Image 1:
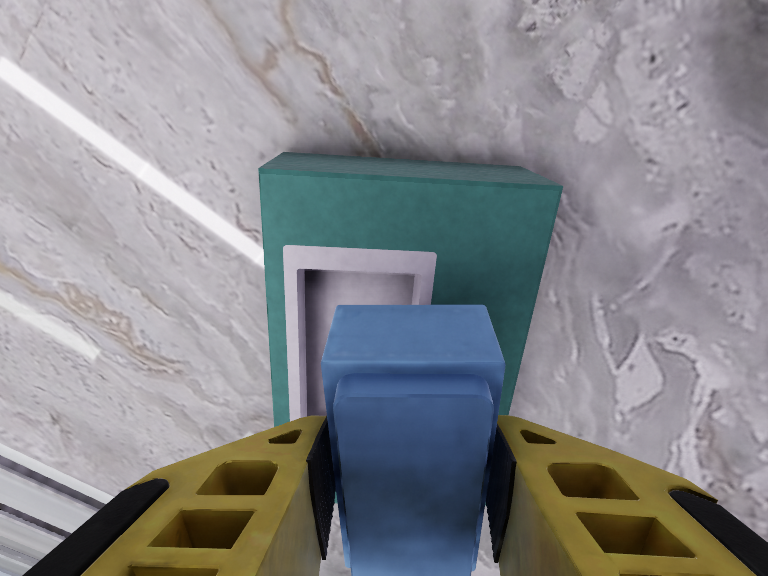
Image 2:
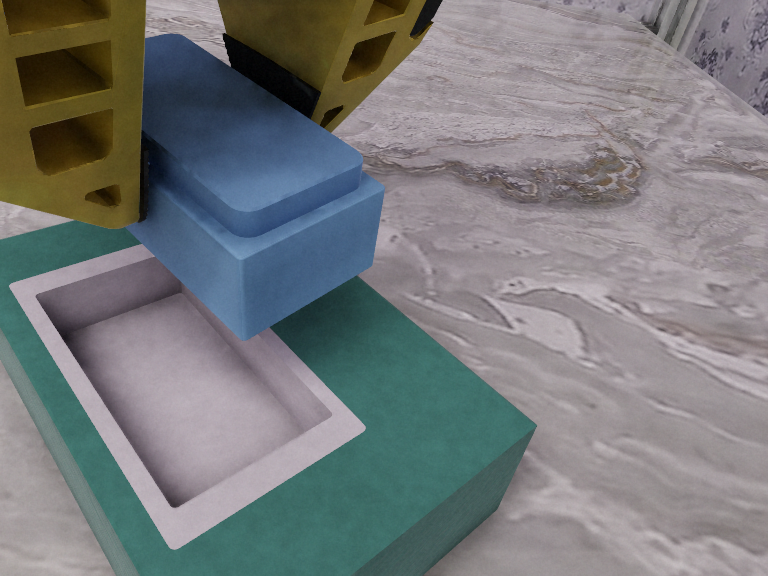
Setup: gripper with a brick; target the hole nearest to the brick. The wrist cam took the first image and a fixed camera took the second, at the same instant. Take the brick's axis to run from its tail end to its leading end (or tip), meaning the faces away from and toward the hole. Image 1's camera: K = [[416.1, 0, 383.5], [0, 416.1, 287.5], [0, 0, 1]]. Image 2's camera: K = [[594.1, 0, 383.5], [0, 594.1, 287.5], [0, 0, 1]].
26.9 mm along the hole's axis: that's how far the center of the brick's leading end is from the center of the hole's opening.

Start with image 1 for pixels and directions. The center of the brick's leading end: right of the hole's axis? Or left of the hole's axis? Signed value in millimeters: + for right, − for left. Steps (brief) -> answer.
Leading end at (409, 415), hole at (355, 370)
Gap along the axis ≈ 26.9 mm
Pushed straight in, it lands at (401, 354)
Its miss has a component of 46.5 px right
Scale that way ≈ 3.25 px/mm
Offset = 46.5 / 3.25 = 14.3 mm
Answer: 14.3
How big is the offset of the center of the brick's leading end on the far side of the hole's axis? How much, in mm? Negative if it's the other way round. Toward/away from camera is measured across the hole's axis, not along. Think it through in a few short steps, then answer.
Image 1: leading end at (409, 415), hole at (355, 370)
Image 2: leading end at (212, 214), hole at (175, 351)
Let g be the gap along the axis, d the offset away from image 1's camera, and s the offset to the right in image 1
s ≈ 14.3 mm
In image 1 it looks 10.3 mm out along the axis: 0.59 g + 0.81 d - 0.07 s = 10.3
In image 2 it looks 27.2 mm out along the axis: 0.71 g - 0.63 d + 0.33 s = 27.2
Solving: g = 26.8 mm, d = -5.5 mm
Answer: -5.5
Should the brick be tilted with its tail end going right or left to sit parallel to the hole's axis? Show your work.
Leading end at (409, 415)
20 mm back along its center line: (411, 488)
If it were straight, that would be at (418, 484)
The difference has a component of 7.2 px left
At about 4.91 px/mm, that's 7.2 / 4.91 = 1.5 mm
Its tail end leans asin(1.5 / 20) = 4° that way, so its leading end points right
Answer: Right
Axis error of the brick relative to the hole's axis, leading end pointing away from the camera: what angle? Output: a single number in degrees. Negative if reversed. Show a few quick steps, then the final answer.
If it were straight, the brick would be seen about 42° from end-on
It's seen about 45° from end-on
Its tail end leans 45 - 42 = 3° farther from the camera, so its leading end points closer to the camera
Answer: -3
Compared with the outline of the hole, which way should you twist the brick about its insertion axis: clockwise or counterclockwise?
Twist it clockwise.
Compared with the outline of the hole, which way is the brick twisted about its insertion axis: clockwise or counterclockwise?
It's twisted counterclockwise.
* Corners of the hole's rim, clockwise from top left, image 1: (296, 268), (422, 274), (402, 452), (301, 449)
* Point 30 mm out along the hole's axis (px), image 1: (352, 444)
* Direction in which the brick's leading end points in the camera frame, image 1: [0.04, -0.48, 0.88]
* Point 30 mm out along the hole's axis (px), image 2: (162, 237)
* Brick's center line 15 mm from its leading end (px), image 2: (207, 151)
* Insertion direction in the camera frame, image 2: [-0.14, 0.77, 0.62]
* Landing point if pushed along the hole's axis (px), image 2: (217, 311)
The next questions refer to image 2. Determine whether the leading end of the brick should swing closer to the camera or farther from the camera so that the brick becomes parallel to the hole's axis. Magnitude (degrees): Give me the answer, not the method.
5° closer
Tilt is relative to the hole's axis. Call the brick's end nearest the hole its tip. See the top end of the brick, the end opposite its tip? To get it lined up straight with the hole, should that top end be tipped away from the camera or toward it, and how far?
Away from the camera, 5 degrees.
